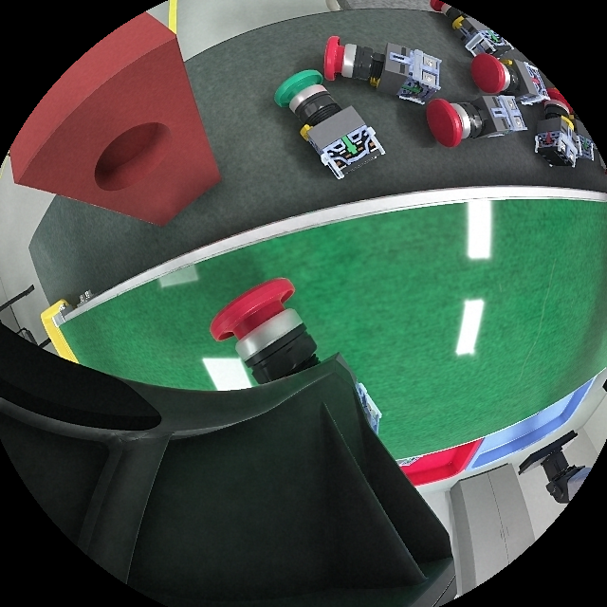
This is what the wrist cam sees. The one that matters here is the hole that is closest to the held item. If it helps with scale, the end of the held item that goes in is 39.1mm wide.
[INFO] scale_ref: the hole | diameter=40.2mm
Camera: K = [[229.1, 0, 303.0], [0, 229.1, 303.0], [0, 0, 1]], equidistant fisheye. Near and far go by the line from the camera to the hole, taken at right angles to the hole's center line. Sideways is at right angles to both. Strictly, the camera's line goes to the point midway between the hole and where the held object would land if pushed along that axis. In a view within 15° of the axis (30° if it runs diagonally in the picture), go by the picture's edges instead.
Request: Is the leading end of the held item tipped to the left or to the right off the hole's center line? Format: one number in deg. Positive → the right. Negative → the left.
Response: +7
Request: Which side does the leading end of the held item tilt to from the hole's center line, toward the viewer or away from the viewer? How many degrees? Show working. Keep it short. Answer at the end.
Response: If it were straight, the held item would be seen about 97° from end-on
It's seen about 77° from end-on
Its tail end leans 97 - 77 = 20° toward the viewer, so its leading end points away from the viewer
Answer: 20° away
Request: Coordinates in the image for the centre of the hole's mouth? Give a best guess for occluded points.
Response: (134, 158)
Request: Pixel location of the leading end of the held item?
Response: (246, 300)
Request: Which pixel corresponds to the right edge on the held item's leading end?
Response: (281, 277)
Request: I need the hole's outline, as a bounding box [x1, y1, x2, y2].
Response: [94, 122, 172, 190]
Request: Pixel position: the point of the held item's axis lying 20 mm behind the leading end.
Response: (272, 340)
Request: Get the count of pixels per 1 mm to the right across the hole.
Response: 2.3
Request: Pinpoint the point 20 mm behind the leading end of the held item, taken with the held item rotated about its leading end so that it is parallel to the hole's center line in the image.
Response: (275, 335)
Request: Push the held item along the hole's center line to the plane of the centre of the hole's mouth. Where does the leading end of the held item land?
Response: (141, 155)
